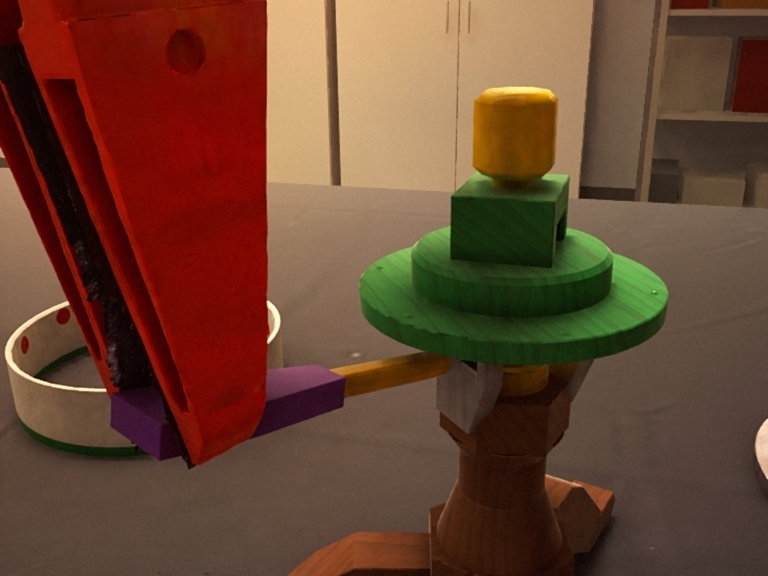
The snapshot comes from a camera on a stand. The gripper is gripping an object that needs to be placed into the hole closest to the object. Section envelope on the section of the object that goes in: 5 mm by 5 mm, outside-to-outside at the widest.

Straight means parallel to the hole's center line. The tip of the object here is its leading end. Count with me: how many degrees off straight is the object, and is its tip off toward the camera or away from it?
19.2 degrees, away from the camera.

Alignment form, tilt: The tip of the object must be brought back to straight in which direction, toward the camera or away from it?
The tip must be brought back 19.2° toward the camera.
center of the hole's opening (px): [468, 356]
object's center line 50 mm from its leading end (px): [260, 399]
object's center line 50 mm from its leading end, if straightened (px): [226, 417]

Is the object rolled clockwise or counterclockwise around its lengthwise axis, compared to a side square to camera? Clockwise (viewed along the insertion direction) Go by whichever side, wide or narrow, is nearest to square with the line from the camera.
clockwise

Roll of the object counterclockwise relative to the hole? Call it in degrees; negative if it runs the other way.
+4.3
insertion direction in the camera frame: [0.88, -0.18, 0.44]
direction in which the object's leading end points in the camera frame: [0.71, -0.07, 0.70]

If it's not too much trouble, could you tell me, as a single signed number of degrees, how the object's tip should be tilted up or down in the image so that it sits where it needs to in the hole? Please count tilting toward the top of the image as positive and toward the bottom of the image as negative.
+1.7°

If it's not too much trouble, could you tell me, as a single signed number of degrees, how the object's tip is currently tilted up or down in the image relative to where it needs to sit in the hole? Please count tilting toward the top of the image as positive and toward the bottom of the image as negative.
-1.7°
